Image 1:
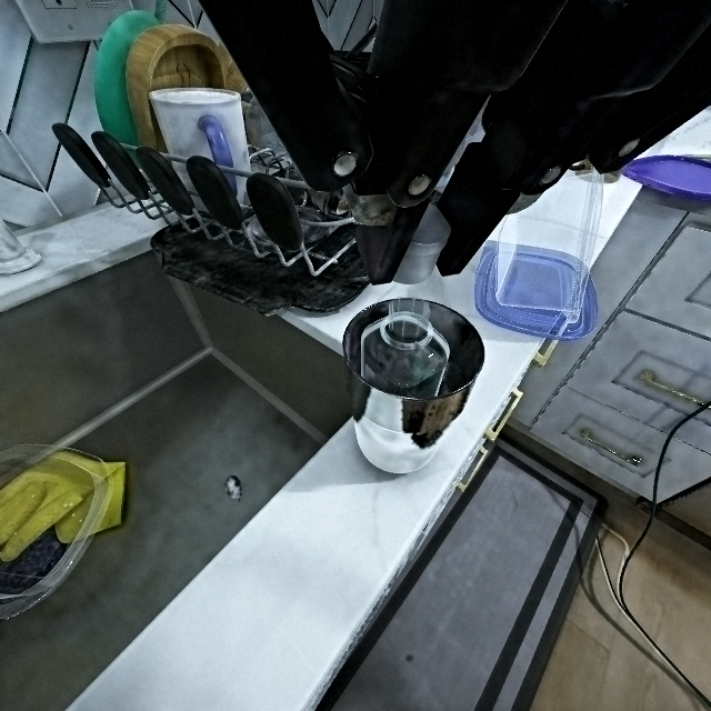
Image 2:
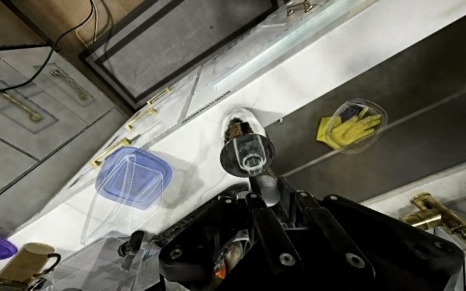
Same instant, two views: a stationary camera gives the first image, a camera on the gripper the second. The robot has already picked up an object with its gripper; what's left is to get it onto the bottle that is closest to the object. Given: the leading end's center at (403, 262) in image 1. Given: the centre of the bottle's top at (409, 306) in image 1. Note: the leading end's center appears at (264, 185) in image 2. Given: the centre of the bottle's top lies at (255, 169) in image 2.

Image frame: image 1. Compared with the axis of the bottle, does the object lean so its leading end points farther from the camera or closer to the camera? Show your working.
If it were straight, the object would be seen about 59° from end-on
It's seen about 49° from end-on
Its rear end leans 59 - 49 = 10° closer to the camera, so its leading end points farther from the camera
So: Farther
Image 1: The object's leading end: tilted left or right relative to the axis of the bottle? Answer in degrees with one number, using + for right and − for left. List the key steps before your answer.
Leading end at (403, 262)
10 mm back along its center line: (410, 240)
If it were straight, that would be at (406, 237)
The difference has a component of 5.0 px right
At about 2.83 px/mm, that's 5.0 / 2.83 = 1.8 mm
Its rear end leans asin(1.8 / 10) = 10° that way, so its leading end points left
So: -10
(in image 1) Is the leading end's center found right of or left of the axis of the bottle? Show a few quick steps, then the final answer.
Leading end at (403, 262), bottle at (409, 306)
Gap along the axis ≈ 22.8 mm
Pushed straight on, it lands at (398, 308)
Its miss has a component of 10.9 px left
Scale that way ≈ 2.33 px/mm
Offset = 10.9 / 2.33 = 4.7 mm
So: Left
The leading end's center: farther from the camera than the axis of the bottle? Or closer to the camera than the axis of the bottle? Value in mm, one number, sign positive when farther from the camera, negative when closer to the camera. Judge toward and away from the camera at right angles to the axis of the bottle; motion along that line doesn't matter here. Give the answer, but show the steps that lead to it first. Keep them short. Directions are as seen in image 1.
Image 1: leading end at (403, 262), bottle at (409, 306)
Image 2: leading end at (264, 185), bottle at (255, 169)
Let g be the gap along the axis, d the offset away from image 1's camera, and s the offset to the right in image 1
s ≈ -4.7 mm
In image 1 it looks 16.4 mm out along the axis: 0.78 g + 0.62 d + 0.01 s = 16.4
In image 2 it looks 4.9 mm across the axis (right is positive): -0.7 d - 0.71 s = 4.9
Solving: g = 22.9 mm, d = -2.2 mm
So: -2.2
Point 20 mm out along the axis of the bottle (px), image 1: (415, 266)
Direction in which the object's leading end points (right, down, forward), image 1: [-0.13, 0.51, 0.85]
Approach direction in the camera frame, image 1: [0.01, 0.67, 0.74]
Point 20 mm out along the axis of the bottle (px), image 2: (258, 183)
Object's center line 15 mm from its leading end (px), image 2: (267, 194)
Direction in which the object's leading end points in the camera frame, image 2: [-0.02, -0.35, 0.94]
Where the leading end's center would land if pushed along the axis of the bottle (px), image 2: (259, 169)
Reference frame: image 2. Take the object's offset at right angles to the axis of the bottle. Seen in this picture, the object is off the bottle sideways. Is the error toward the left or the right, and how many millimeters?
Toward the right, 4.9 mm
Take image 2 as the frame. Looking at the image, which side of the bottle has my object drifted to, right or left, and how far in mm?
Right, 4.9 mm
